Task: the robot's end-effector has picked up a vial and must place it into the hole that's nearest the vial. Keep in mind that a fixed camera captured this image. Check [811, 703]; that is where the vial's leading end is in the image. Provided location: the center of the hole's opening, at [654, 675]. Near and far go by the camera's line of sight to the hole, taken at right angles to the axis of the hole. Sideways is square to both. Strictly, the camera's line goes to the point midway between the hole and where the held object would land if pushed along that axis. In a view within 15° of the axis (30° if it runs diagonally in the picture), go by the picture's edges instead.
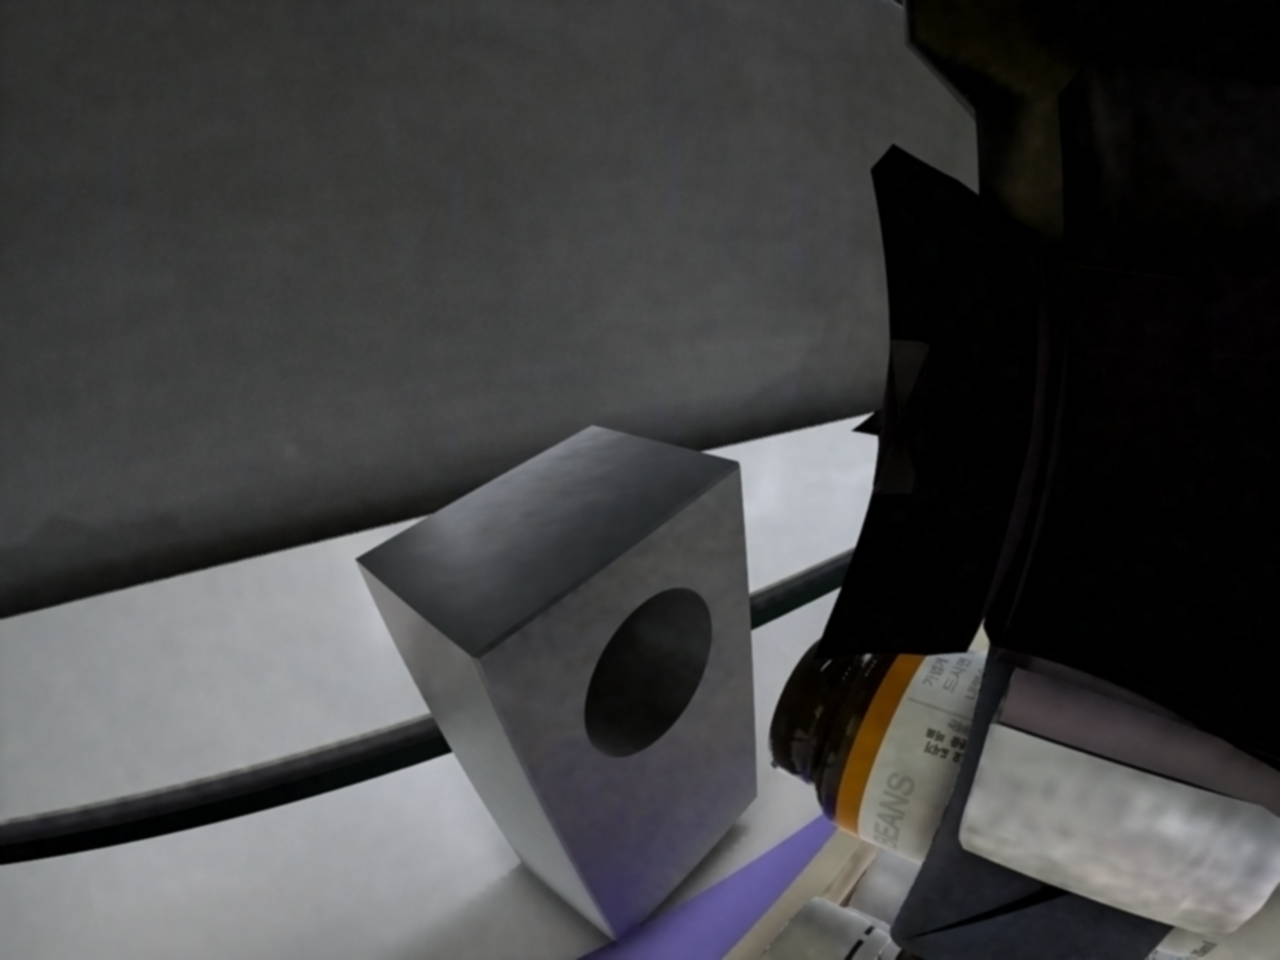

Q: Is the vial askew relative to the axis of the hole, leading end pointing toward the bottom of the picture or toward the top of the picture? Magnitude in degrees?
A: 2 degrees down
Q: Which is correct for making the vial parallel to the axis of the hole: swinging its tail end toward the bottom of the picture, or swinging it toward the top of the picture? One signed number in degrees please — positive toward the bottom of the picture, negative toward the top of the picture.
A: 2
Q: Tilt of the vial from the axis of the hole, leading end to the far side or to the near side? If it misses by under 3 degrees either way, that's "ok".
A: far side
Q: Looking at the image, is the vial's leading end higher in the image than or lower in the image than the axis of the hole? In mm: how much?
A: 6 mm higher
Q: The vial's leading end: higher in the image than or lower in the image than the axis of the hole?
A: higher
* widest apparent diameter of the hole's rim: 186 px
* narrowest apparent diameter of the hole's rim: 100 px
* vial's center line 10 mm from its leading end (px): [883, 732]
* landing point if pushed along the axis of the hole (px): [666, 636]
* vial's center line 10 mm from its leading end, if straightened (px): [883, 735]
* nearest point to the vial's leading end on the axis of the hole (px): [794, 748]
